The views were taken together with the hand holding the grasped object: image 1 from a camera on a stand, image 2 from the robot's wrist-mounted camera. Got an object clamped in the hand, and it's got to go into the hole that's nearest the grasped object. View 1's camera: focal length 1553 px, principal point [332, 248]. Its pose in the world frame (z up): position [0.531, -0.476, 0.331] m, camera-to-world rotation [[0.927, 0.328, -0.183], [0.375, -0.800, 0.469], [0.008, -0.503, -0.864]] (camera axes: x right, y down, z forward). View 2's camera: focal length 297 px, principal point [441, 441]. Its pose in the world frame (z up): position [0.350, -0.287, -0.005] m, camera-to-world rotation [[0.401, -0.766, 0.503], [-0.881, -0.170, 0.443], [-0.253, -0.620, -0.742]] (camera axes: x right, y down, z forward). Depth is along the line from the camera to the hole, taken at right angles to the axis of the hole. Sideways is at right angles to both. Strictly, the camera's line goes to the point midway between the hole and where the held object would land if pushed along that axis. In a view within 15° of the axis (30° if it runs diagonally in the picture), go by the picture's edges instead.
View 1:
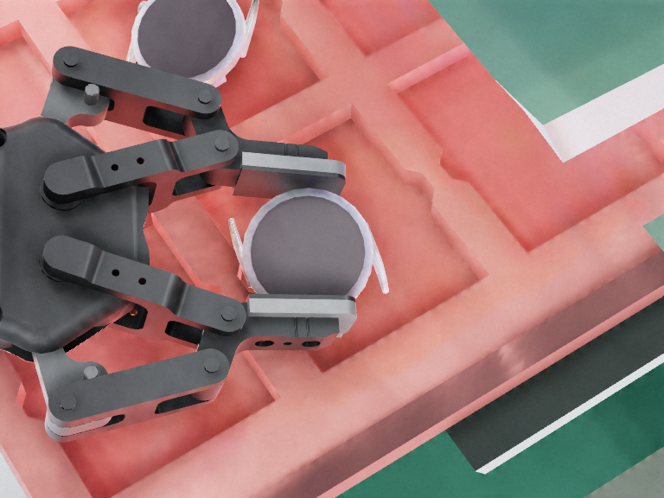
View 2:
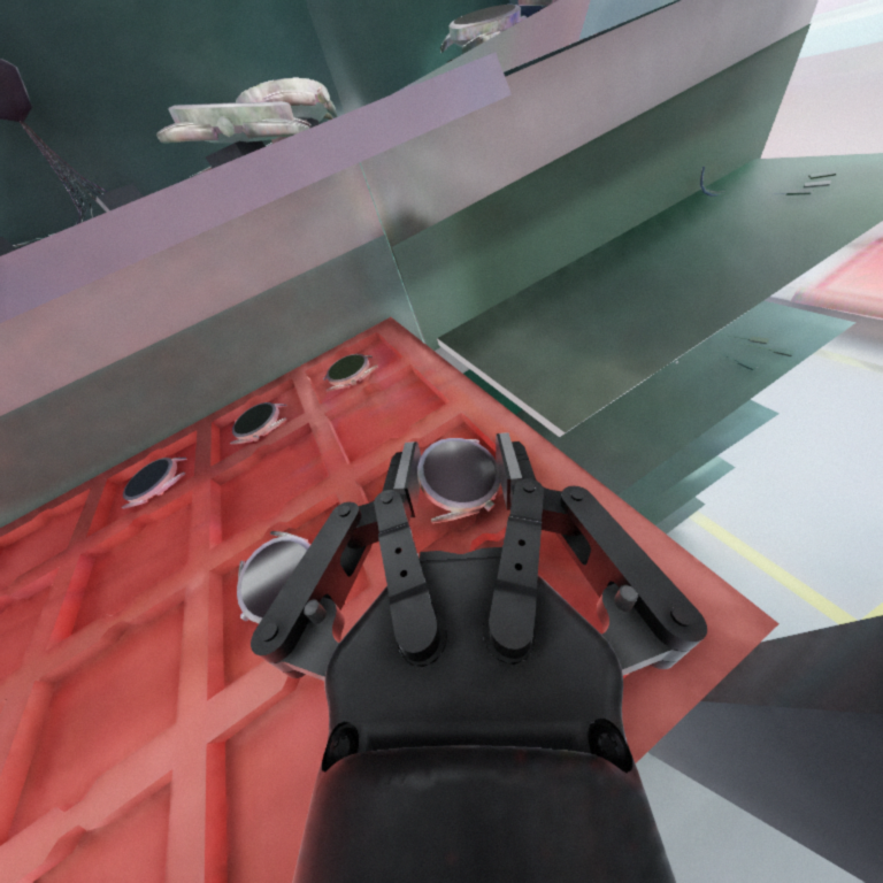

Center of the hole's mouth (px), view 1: [337, 231]
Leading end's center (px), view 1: [308, 256]
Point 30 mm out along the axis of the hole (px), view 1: [338, 187]
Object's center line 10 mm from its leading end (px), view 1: [307, 252]
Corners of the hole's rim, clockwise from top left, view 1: [179, 193], [360, 97], [500, 270], [311, 380]
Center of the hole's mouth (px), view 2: [434, 477]
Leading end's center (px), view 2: [457, 479]
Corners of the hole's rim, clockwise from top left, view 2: [352, 475], [459, 409], [533, 480], [398, 575]
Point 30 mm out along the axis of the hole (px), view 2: [419, 449]
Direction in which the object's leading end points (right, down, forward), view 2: [-0.10, 0.62, 0.78]
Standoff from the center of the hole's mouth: 11.8 mm
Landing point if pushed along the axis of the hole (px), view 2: [461, 489]
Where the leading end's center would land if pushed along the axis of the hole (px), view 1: [308, 273]
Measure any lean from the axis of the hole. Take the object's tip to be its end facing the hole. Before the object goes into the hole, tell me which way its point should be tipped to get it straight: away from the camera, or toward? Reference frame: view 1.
Toward
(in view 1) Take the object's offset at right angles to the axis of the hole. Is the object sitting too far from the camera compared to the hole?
No
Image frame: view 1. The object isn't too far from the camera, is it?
No, it isn't.
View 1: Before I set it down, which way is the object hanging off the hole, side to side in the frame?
Left
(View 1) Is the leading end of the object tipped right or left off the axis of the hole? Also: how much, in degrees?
0°
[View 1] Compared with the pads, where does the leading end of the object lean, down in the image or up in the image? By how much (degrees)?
13° up
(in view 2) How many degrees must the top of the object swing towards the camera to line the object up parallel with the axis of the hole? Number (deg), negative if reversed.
-9
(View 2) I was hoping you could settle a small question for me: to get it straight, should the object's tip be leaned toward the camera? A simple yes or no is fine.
Yes
